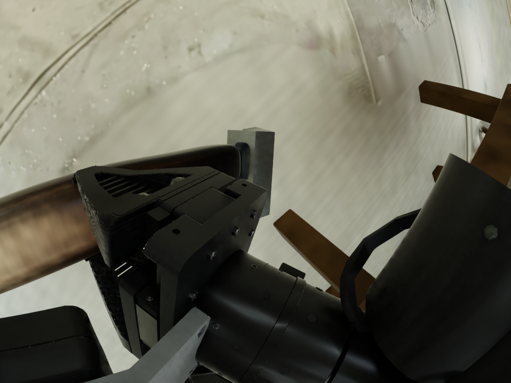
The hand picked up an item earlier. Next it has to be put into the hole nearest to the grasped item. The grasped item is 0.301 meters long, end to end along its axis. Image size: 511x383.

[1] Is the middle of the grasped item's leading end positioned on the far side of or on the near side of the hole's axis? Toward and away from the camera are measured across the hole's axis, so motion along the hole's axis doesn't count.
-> Near side
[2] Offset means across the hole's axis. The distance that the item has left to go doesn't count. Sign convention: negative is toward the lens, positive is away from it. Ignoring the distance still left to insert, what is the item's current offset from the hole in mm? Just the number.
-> -2.2
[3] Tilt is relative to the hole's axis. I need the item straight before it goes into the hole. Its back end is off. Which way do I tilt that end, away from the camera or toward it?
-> Away from the camera.
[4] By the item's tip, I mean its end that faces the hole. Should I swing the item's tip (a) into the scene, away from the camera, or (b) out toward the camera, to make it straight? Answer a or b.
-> b
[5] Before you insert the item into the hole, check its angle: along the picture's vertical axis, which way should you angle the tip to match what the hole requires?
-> Down
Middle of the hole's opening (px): [241, 162]
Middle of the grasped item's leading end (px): [235, 162]
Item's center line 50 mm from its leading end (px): [199, 173]
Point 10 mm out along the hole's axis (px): [234, 162]
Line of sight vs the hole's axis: 45.1 degrees
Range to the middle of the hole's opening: 26.3 cm
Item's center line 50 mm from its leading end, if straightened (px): [194, 166]
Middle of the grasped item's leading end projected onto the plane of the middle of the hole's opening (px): [242, 161]
